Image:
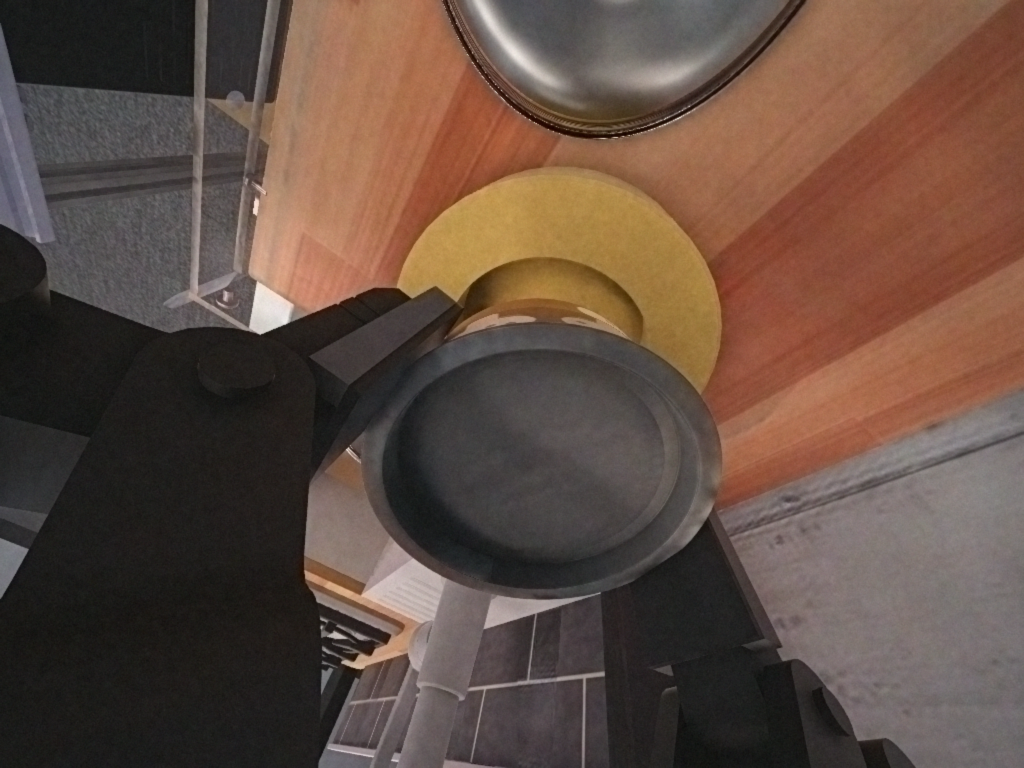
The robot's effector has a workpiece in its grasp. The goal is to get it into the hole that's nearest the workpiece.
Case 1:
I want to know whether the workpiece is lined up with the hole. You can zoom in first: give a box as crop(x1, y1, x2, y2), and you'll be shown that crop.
crop(380, 190, 760, 570)
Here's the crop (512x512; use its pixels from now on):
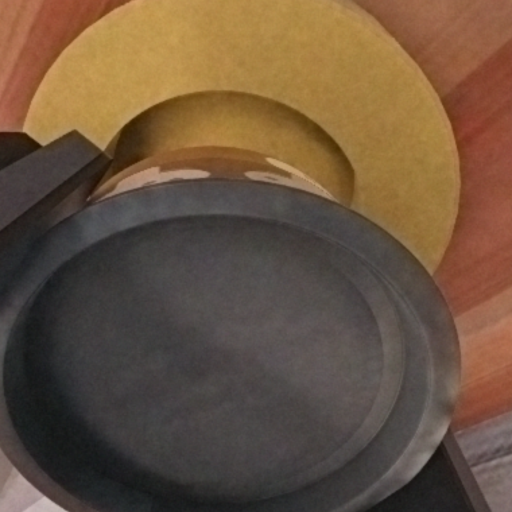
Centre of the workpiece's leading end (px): [208, 297]
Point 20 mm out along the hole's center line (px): [208, 279]
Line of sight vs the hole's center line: 33°
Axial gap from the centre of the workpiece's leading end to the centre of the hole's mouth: 25 mm
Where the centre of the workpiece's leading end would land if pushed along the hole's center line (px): [221, 231]
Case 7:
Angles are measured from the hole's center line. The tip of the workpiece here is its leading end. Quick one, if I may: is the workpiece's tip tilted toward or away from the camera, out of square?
Away
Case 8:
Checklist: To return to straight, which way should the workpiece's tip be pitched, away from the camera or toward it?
The tip should be pitched 11° toward the camera.
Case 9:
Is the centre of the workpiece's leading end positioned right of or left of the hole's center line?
Right
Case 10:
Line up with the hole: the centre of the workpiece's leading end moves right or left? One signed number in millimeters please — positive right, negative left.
-1
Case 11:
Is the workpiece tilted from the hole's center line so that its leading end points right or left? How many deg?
7° left
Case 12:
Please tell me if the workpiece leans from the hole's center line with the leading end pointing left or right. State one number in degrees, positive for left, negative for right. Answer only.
7
